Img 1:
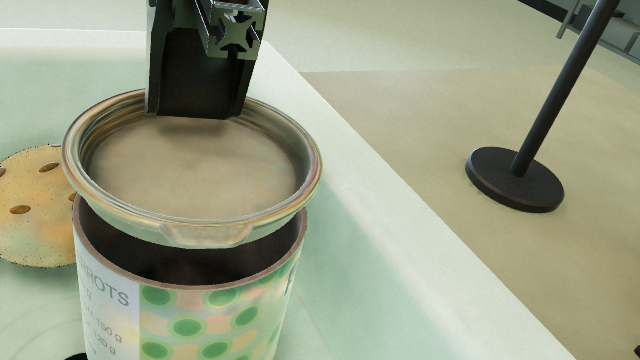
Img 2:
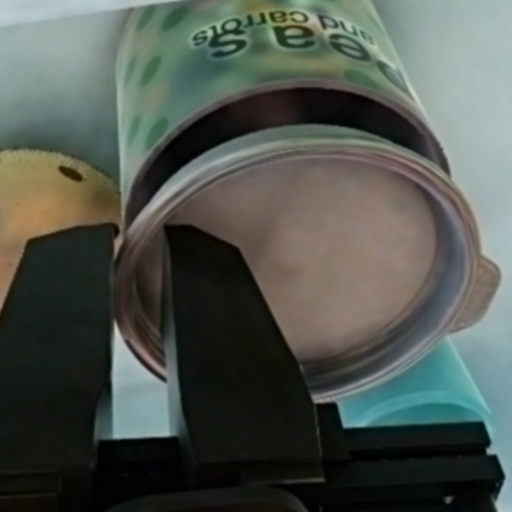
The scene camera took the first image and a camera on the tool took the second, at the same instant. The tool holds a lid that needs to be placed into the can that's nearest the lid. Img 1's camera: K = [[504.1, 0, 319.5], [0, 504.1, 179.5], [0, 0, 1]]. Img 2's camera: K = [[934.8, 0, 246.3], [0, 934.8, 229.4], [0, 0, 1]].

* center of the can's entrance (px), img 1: (196, 203)
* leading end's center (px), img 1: (198, 172)
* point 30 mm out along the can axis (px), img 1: (205, 109)
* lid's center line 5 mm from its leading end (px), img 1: (199, 157)
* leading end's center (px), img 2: (291, 257)
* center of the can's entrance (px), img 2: (289, 222)
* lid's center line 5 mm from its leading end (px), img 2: (295, 276)
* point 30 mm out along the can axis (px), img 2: (318, 337)
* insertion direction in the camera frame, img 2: [-0.12, -0.64, 0.75]
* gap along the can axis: 9.8 mm
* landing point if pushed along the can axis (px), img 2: (282, 222)
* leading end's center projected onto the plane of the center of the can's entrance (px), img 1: (196, 200)
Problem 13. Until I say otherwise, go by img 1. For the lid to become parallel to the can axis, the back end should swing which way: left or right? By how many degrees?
0°
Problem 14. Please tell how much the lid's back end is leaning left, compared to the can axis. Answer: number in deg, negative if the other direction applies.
0
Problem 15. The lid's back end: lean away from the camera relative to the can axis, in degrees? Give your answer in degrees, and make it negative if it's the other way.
0
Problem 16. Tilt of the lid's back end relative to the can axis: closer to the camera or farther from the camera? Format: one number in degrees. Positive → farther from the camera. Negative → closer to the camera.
0
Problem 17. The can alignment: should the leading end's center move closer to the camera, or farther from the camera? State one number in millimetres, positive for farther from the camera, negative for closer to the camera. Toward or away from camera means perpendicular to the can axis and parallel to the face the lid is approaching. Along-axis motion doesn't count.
-1.3
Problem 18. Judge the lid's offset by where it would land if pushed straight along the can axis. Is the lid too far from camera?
Yes
